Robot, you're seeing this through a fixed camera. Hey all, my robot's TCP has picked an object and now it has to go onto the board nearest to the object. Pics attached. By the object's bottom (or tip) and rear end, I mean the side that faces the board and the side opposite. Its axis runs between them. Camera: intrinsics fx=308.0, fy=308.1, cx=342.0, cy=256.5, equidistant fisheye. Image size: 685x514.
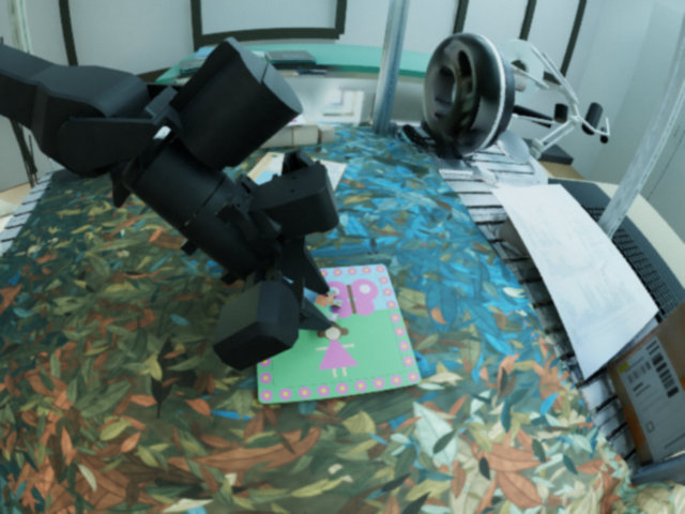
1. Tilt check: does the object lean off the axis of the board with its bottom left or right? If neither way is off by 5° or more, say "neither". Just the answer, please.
neither
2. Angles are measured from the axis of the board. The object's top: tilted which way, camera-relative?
Away from the camera.
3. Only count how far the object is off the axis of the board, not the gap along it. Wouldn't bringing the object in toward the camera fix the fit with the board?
Yes
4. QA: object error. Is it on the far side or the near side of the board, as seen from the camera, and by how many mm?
Far side, 14.7 mm
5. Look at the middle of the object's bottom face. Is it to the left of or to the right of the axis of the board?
left
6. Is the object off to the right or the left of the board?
It's off to the left.
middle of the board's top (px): (331, 324)
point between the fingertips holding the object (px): (326, 308)
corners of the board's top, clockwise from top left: (256, 272), (384, 263), (422, 382), (258, 404)
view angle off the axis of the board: 30.6°
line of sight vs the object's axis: 39.6°
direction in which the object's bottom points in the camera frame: [-0.10, 0.76, 0.65]
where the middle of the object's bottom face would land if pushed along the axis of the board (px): (326, 311)
